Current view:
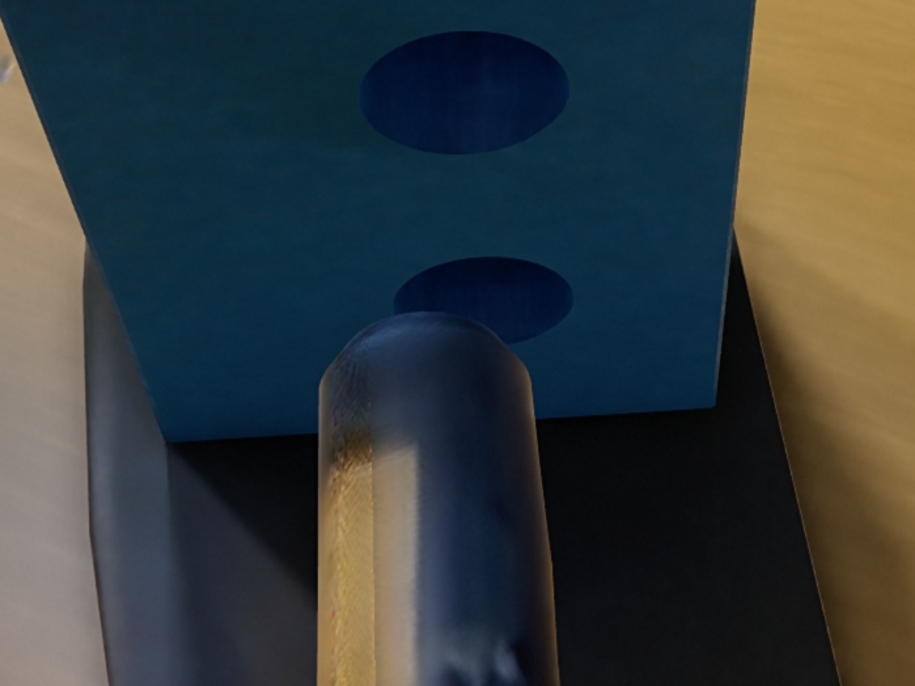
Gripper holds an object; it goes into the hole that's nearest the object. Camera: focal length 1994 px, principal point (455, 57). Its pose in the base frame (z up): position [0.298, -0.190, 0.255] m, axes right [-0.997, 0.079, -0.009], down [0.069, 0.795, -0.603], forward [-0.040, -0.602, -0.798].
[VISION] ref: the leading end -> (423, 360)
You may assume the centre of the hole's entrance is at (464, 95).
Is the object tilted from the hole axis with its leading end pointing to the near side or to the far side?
Far side

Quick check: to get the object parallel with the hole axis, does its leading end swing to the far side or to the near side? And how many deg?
10 degrees to the near side

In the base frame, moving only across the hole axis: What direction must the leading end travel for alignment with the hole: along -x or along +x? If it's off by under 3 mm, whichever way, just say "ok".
-x

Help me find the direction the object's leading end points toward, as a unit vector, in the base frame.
[-0.03, -0.99, -0.17]

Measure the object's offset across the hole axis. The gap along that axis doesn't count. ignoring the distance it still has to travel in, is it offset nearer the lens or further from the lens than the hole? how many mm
further from the lens, 3 mm

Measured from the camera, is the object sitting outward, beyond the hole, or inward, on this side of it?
Outward

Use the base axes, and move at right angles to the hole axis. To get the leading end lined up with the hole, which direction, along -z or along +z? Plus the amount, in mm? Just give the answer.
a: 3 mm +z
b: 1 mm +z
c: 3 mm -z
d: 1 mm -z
a

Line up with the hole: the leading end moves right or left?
Right

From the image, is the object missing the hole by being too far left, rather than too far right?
Yes

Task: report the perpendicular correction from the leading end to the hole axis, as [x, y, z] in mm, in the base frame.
[-5.3, 0.2, 3.1]

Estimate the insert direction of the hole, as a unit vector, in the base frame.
[-0.04, -1.00, 0.00]

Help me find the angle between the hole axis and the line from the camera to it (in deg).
54

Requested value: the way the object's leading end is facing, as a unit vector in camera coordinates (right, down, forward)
[-0.04, -0.69, 0.73]

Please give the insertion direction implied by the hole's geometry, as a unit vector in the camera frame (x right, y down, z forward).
[-0.04, -0.80, 0.60]

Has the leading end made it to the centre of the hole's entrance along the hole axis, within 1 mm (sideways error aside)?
No

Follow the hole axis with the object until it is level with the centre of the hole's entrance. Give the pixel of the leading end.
(415, 114)

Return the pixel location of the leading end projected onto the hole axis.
(477, 343)
